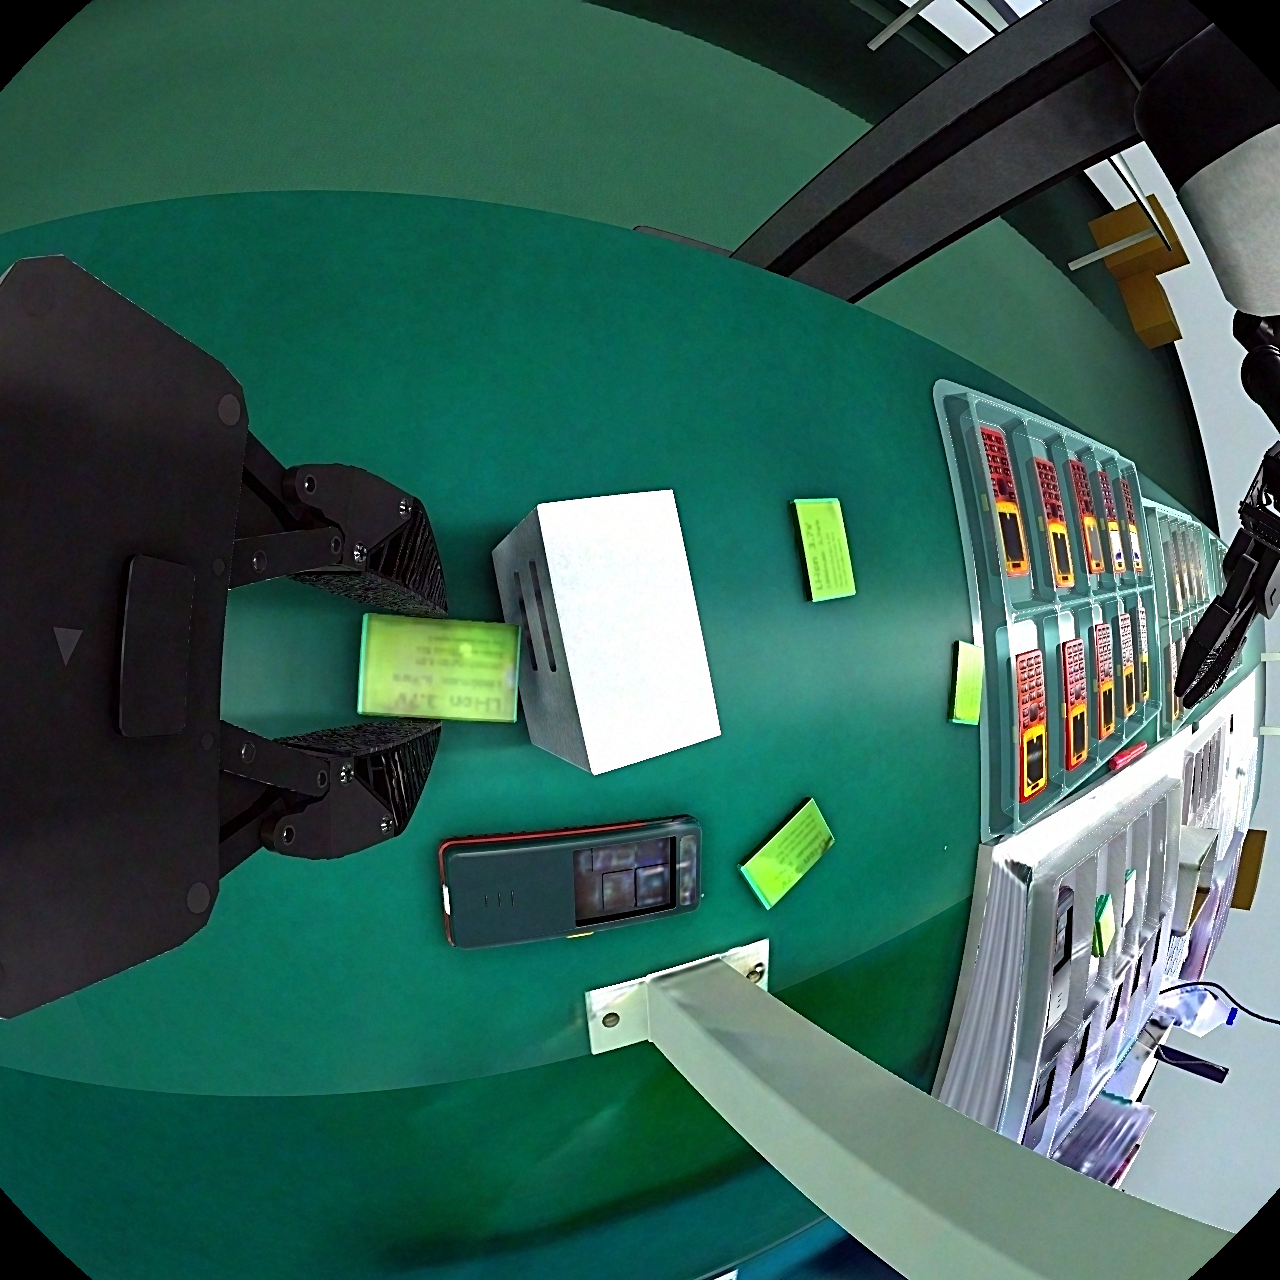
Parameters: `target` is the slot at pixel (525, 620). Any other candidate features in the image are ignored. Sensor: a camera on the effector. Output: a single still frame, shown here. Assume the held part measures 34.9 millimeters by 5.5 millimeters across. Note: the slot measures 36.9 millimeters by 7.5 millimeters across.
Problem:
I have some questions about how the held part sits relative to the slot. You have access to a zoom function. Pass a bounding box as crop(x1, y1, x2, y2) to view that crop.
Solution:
crop(310, 480, 640, 810)
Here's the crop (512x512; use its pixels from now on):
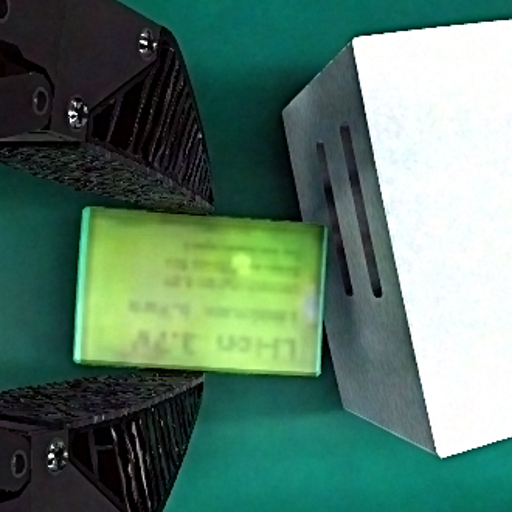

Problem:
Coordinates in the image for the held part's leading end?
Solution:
(322, 300)

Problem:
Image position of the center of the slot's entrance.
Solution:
(333, 218)

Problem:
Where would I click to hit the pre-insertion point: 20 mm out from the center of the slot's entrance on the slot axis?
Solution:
(250, 235)

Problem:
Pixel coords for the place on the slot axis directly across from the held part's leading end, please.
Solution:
(305, 223)

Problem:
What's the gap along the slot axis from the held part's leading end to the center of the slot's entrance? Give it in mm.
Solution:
6.8 mm

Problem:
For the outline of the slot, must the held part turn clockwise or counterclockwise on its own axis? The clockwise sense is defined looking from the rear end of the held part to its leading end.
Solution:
Clockwise

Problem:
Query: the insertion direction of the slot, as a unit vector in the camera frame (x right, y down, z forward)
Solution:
[0.89, -0.20, 0.42]

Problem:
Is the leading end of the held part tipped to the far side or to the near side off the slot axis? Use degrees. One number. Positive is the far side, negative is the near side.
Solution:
-5

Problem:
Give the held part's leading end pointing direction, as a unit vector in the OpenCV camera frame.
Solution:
[0.94, 0.07, 0.33]

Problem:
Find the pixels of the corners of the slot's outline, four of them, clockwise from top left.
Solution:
(315, 142), (322, 137), (354, 296), (346, 296)

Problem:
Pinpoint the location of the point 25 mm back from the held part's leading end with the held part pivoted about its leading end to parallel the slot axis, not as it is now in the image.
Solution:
(216, 325)

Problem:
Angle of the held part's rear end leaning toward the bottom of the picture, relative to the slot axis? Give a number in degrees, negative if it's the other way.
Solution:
-16

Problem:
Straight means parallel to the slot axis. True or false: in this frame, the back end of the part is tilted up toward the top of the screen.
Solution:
True

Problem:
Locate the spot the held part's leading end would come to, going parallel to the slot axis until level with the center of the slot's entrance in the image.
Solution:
(350, 294)
